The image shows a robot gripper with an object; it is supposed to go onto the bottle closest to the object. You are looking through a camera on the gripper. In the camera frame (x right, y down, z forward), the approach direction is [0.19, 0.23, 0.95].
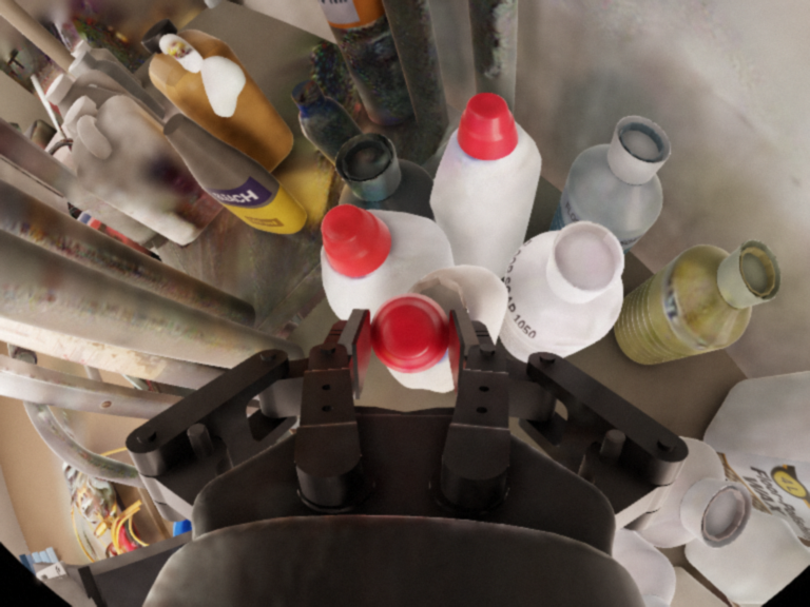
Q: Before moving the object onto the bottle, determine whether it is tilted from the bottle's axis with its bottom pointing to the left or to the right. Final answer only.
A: Left

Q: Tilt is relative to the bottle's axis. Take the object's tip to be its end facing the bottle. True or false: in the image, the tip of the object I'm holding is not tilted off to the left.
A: False

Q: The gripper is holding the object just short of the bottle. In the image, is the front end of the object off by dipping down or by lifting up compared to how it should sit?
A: up

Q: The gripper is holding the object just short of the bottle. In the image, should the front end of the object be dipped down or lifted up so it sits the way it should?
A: down

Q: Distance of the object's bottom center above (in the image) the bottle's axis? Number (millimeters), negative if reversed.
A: -13.1

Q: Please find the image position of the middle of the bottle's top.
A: (435,304)

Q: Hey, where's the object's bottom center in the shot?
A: (410,333)

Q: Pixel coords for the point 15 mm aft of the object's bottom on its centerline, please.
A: (408,332)

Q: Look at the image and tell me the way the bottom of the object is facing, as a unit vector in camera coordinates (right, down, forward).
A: [0.05, 0.09, 1.00]

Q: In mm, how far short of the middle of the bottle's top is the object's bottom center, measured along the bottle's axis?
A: Can't tell exactly from nearly end-on: probably 0 to 9 mm. A side view would settle it.

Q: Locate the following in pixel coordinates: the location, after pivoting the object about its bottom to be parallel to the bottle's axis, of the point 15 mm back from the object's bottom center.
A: (403,327)

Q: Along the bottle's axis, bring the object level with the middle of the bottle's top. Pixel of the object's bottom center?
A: (411,334)
